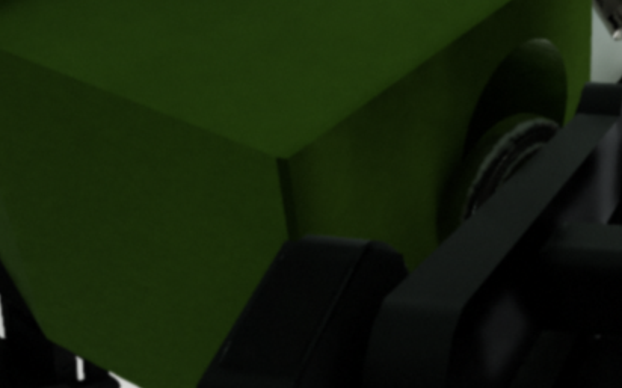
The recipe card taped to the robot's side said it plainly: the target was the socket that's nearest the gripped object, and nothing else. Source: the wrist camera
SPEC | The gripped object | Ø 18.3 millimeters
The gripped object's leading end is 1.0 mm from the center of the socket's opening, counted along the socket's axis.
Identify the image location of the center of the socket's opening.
(517, 133)

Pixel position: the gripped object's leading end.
(497, 198)

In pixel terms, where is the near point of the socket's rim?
(472, 114)

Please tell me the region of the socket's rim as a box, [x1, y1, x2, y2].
[461, 39, 567, 225]

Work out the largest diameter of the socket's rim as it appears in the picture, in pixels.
194 px

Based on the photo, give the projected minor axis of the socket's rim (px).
90 px

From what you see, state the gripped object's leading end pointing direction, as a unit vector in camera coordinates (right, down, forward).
[-0.81, -0.32, 0.50]

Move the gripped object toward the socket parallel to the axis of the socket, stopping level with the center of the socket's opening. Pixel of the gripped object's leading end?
(489, 195)

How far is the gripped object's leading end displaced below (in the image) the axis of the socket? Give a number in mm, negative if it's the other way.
6.8

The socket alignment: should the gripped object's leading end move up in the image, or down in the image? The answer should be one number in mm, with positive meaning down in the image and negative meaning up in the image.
-6.8

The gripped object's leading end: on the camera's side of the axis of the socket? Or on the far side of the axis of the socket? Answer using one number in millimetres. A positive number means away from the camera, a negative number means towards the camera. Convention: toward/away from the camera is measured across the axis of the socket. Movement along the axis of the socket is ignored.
-1.1

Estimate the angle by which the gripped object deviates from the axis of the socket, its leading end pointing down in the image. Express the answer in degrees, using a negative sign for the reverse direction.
-2

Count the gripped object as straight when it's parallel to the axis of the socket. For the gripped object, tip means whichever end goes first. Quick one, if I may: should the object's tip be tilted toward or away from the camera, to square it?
Toward

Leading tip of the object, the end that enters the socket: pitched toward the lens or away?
Away
